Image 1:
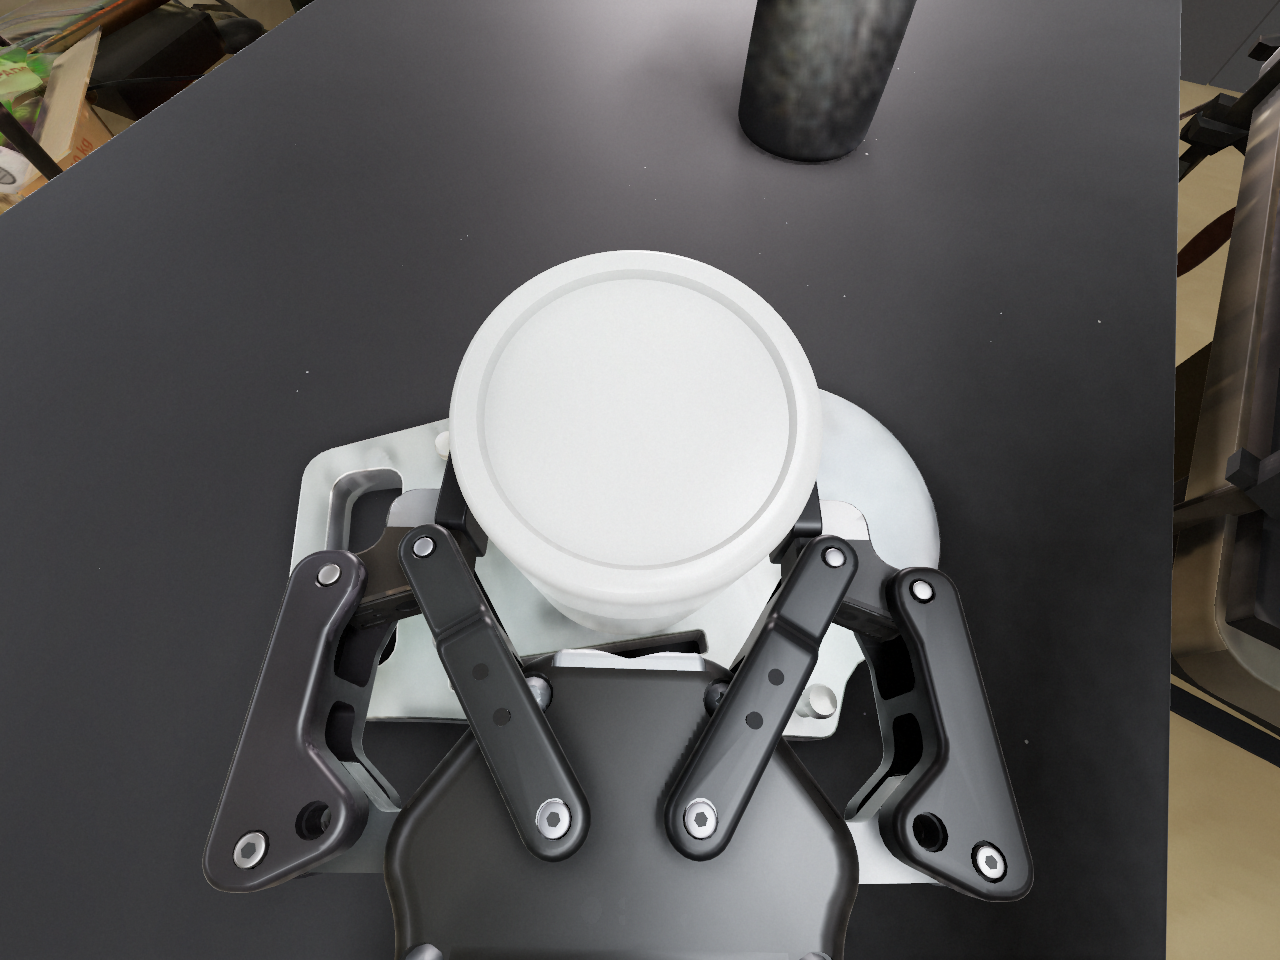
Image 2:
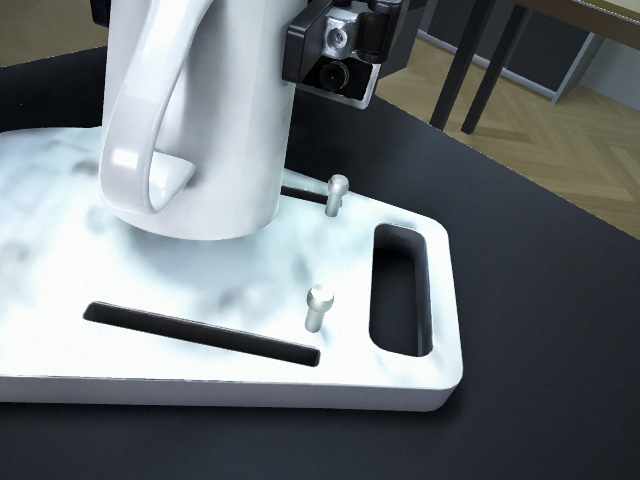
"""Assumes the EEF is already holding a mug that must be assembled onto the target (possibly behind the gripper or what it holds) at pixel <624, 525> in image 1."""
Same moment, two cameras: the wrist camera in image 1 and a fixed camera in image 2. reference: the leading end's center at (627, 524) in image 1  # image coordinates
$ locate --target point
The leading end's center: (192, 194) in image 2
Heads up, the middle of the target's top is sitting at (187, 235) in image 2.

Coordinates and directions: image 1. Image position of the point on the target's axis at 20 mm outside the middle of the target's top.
(624, 506)

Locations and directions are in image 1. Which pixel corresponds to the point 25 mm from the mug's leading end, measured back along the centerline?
(628, 512)

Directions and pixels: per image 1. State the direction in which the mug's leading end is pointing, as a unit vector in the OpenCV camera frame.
[-0.04, 0.24, 0.97]

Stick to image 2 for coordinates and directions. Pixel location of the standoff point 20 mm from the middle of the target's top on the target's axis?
(187, 205)

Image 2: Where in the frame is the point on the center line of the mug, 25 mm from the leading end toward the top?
(197, 146)

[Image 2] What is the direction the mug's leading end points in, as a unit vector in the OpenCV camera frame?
[-0.23, 0.84, 0.50]

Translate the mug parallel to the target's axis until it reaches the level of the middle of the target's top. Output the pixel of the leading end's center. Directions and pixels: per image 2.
(192, 225)

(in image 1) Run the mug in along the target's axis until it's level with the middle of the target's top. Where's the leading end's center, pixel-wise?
(627, 543)

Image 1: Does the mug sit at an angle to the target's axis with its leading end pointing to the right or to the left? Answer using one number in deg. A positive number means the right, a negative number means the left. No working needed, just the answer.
-1

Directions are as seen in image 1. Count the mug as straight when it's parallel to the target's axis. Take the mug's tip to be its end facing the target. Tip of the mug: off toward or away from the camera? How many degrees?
Away, 13°

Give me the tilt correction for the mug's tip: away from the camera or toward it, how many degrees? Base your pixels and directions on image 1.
Toward the camera, 13°

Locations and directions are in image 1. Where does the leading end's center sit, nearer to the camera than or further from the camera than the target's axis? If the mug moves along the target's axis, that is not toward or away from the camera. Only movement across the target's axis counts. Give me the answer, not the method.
Nearer

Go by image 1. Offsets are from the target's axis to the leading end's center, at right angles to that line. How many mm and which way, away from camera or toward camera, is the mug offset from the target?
8.1 mm toward the camera.

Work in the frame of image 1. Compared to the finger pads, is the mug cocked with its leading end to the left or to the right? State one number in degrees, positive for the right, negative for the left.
-1

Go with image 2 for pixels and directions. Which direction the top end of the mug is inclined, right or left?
It is inclined to the right.

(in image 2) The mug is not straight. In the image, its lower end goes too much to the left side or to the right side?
left
